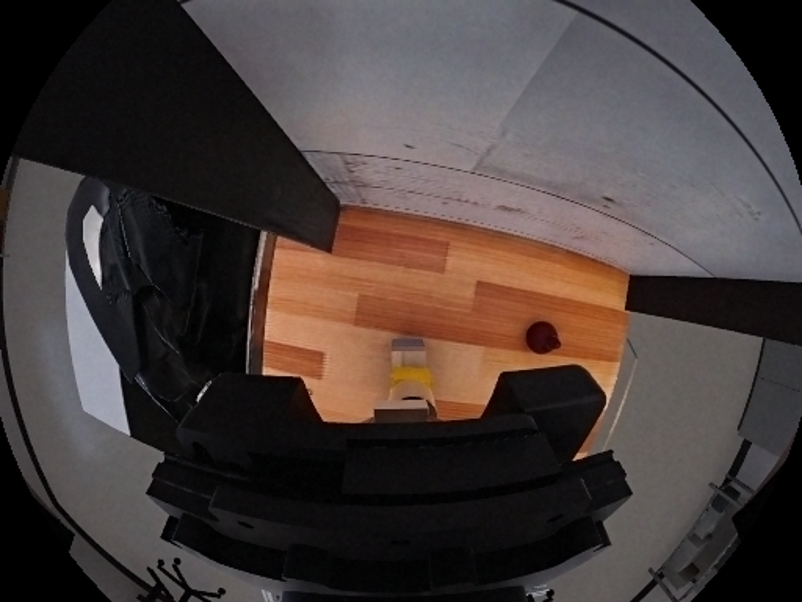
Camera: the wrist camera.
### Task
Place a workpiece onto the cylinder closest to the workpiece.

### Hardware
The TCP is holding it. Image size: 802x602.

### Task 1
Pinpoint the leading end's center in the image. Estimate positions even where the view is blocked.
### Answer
(400, 422)

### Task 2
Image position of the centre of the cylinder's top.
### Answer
(412, 418)

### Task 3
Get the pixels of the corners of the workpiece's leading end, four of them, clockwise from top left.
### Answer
(375, 400), (426, 399), (425, 442), (376, 443)

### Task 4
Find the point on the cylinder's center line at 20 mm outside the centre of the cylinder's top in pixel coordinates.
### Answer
(414, 435)

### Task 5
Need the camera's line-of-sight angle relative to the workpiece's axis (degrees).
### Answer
24

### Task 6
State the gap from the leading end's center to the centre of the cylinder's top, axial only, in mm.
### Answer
4

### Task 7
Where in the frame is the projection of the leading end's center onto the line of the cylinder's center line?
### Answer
(413, 421)

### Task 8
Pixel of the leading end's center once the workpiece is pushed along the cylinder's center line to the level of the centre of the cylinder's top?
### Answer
(400, 419)

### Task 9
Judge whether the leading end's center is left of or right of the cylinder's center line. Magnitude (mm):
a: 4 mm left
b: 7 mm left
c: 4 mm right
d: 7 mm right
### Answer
b

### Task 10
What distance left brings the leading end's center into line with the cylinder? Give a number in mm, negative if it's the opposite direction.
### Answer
-7
